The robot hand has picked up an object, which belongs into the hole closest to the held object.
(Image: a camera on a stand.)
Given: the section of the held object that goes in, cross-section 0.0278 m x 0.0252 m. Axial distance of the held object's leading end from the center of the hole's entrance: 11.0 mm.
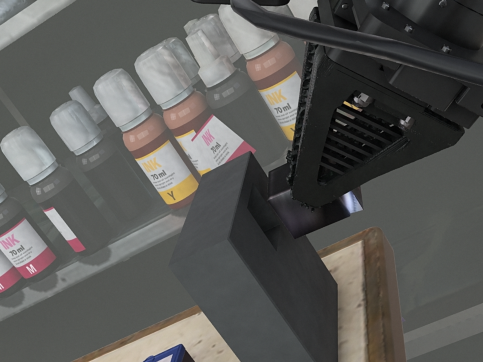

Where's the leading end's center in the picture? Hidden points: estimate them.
(281, 205)

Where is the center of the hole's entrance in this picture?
(264, 216)

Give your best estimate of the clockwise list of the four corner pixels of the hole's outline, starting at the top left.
(252, 182), (280, 224), (276, 251), (247, 208)

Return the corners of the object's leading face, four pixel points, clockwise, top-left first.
(268, 171), (294, 209), (294, 239), (266, 200)

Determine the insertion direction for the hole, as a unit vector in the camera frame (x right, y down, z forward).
[-0.84, 0.41, 0.34]

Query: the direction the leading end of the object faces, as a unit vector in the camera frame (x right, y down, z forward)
[-0.85, 0.39, 0.34]

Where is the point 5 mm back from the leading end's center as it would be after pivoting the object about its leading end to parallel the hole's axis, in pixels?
(289, 201)

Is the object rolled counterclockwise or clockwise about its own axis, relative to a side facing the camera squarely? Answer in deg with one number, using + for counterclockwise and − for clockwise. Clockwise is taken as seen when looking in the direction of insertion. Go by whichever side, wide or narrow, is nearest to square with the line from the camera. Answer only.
33

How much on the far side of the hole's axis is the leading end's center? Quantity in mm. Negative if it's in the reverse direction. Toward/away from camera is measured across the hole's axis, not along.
-1.1

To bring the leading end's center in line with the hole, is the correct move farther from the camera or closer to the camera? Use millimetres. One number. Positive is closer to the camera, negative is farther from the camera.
-1.1

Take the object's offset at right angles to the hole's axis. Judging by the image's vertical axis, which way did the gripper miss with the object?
Up

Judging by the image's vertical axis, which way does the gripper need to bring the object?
Down

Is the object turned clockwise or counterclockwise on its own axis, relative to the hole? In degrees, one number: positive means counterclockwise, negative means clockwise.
8
